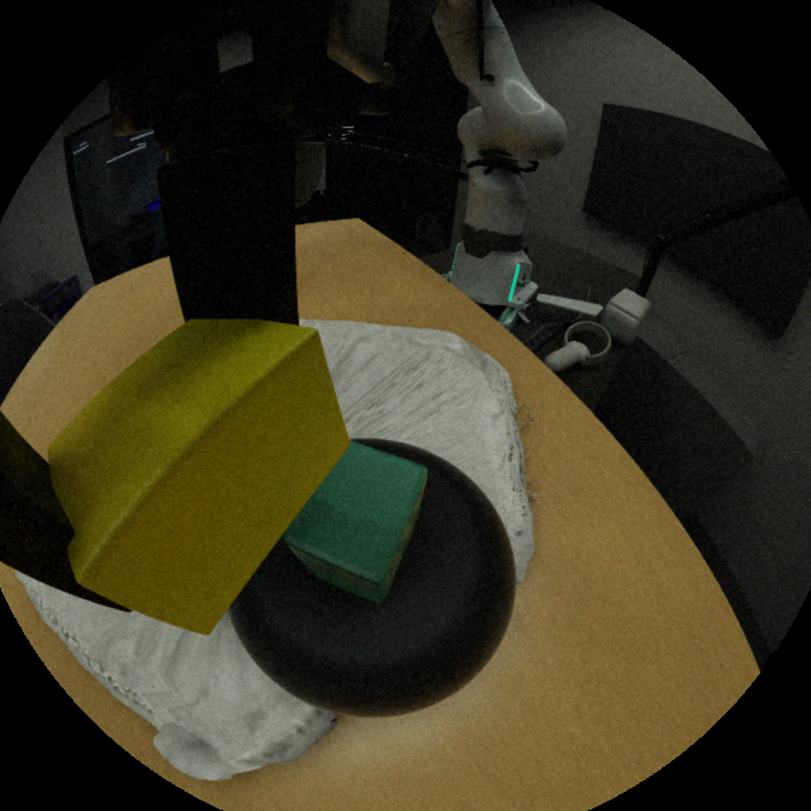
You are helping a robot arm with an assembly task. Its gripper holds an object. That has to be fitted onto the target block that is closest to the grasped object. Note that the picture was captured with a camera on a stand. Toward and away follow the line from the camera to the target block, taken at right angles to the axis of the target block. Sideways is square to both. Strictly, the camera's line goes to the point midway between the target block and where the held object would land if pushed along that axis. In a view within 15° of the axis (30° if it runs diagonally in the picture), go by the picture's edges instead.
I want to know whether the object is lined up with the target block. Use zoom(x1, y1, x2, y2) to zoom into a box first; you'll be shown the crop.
zoom(0, 320, 480, 800)
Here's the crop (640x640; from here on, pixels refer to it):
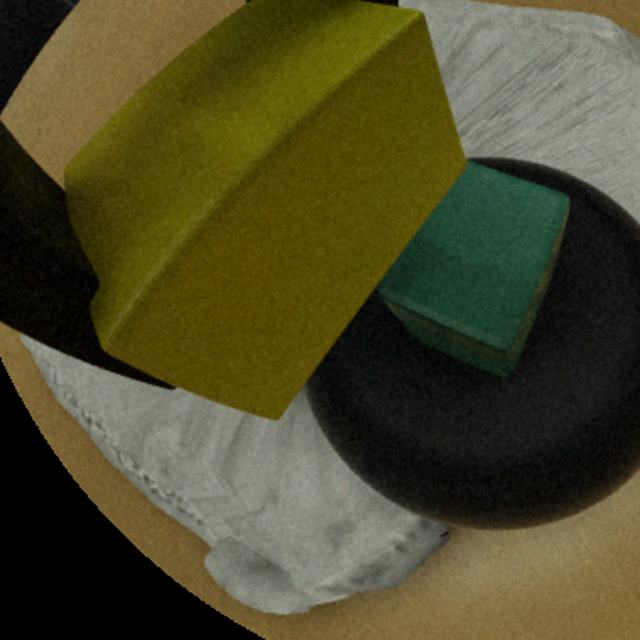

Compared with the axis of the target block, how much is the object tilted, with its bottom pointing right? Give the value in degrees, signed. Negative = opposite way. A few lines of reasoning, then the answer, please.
Bottom at [294, 227]
20 mm back along its center line: [196, 102]
If it were straight, that would be at [211, 107]
The difference has a component of 18.7 px left
At about 9.85 px/mm, that's 18.7 / 9.85 = 1.9 mm
Its back end leans asin(1.9 / 20) = 5° that way, so its bottom points right
So: +5

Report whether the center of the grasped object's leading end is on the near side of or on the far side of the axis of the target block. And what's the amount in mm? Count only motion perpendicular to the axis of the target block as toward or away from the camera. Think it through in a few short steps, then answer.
Bottom at [294, 227], target block at [477, 241]
Gap along the axis ≈ 33.9 mm
Pushed straight on, it lands at [372, 314]
Its miss has a component of 24.0 px to the near side
Scale that way ≈ 4.75 px/mm
Offset = 24.0 / 4.75 = 5.1 mm
So: 5.1 mm to the near side

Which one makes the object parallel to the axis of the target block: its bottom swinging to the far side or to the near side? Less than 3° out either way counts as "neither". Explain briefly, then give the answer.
Bottom at [294, 227]
20 mm back along its center line: [196, 102]
If it were straight, that would be at [211, 107]
The difference has a component of 14.7 px to the far side
At about 7.14 px/mm, that's 14.7 / 7.14 = 2.1 mm
Its back end leans asin(2.1 / 20) = 6° that way, so its bottom points to the near side
So: Far side

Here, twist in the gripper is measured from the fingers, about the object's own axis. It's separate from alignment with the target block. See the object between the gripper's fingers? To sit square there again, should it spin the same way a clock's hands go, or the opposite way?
It should spin the opposite way to a clock's hands, by 8°.

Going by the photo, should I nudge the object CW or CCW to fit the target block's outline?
Nudge it 7° CCW.

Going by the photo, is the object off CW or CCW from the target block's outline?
It's off 7° CW.

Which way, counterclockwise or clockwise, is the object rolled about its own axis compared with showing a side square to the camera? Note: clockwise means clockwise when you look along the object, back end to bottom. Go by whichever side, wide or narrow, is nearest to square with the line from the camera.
Counterclockwise

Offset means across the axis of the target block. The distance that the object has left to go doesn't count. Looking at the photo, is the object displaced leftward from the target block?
Yes

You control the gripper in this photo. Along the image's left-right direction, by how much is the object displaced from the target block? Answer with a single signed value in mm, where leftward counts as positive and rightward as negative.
+25.1 mm

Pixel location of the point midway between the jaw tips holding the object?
[237, 173]

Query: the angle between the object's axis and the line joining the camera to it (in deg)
47

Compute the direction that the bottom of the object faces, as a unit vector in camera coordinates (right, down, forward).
[0.07, 0.72, 0.69]
